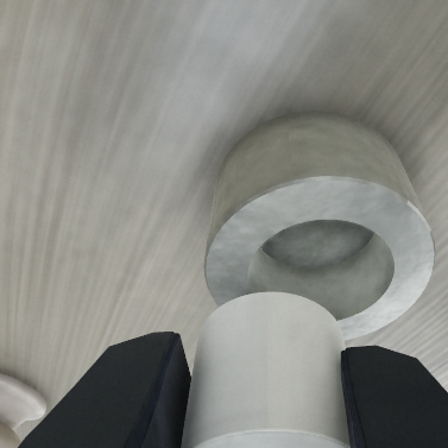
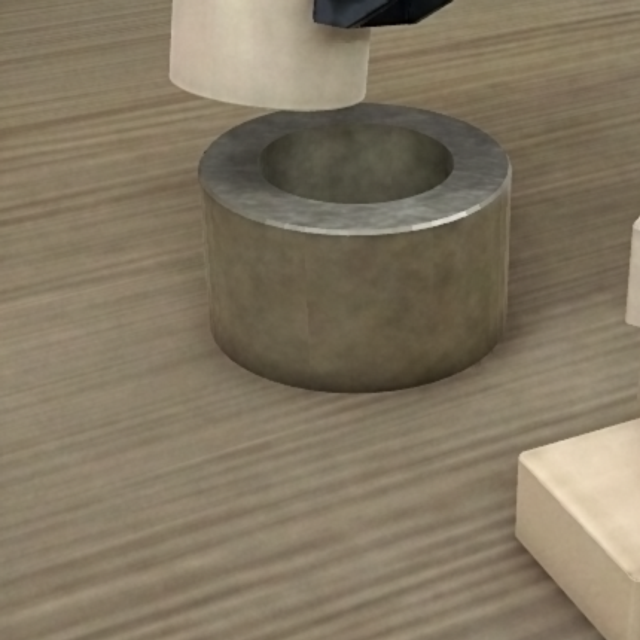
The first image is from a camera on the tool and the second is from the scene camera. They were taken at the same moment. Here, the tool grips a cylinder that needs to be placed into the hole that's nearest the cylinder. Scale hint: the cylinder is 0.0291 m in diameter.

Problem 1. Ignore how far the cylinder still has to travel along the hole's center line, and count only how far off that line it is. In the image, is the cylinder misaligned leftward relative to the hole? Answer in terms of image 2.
Yes
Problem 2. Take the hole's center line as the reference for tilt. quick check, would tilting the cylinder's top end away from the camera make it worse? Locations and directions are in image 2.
yes
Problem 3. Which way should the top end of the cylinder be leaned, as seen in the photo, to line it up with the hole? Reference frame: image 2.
Left
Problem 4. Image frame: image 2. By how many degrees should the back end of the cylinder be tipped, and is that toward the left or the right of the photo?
6.2°, toward the left.
